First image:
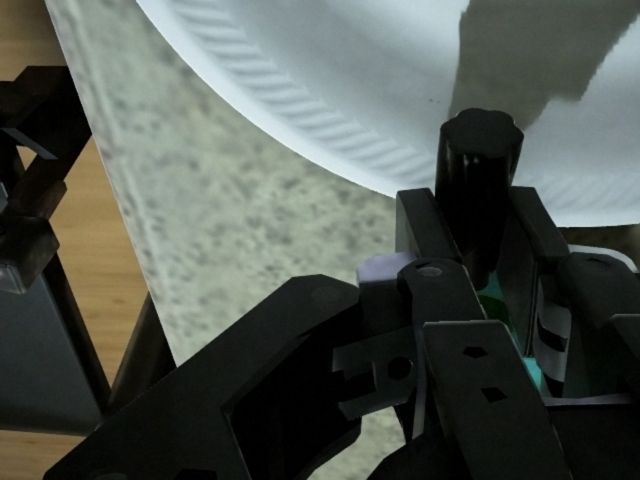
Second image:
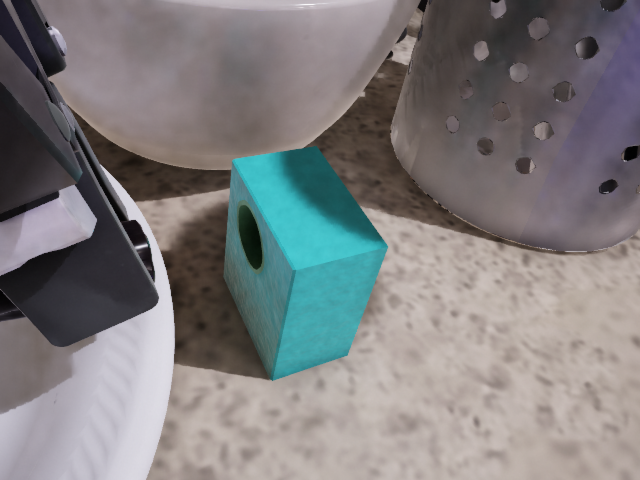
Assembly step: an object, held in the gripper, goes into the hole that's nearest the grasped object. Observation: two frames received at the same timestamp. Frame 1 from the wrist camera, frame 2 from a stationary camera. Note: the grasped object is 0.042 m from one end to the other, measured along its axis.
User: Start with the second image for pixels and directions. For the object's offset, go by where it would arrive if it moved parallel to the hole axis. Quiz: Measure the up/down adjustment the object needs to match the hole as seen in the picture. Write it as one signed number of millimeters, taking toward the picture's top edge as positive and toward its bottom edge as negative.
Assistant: -1 mm
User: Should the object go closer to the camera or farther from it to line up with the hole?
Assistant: Farther
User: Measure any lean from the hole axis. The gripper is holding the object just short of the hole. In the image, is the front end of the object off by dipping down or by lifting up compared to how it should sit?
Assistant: down
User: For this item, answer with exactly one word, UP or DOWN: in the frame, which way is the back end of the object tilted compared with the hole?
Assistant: UP
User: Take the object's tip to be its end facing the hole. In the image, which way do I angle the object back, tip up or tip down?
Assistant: Tip up
